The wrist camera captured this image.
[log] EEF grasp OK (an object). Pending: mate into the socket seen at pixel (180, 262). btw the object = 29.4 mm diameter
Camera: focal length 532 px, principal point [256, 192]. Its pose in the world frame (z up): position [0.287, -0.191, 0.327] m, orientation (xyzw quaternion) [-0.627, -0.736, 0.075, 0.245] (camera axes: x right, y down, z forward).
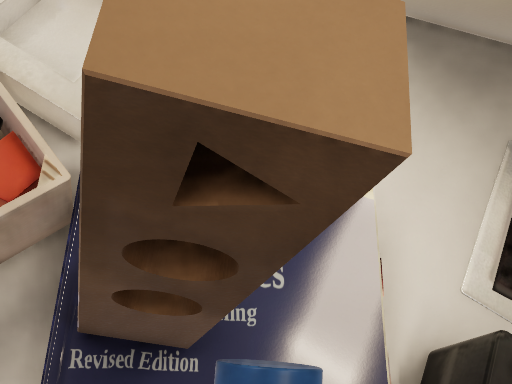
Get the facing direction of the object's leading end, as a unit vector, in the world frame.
[-0.97, -0.08, 0.21]

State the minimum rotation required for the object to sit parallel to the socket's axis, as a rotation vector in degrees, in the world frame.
[0, -12, -4]

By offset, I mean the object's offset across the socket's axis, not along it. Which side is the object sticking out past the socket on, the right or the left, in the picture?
right

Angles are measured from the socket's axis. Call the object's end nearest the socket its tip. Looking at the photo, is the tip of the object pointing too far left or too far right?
It's pointing too far left.

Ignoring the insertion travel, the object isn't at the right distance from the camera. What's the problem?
It's too far from the camera.

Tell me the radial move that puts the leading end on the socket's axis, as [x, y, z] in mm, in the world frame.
[0.0, -28.5, -1.8]

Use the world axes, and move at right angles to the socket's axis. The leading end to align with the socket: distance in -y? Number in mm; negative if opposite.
28

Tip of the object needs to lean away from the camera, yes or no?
Yes

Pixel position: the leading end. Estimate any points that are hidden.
[269, 363]

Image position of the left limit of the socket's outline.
[121, 255]

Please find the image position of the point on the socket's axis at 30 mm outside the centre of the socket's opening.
[162, 369]

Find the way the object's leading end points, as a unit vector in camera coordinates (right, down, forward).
[0.07, -0.97, 0.25]

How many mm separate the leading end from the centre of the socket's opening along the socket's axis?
25 mm

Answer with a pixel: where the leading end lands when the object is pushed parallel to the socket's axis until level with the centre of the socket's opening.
[276, 277]
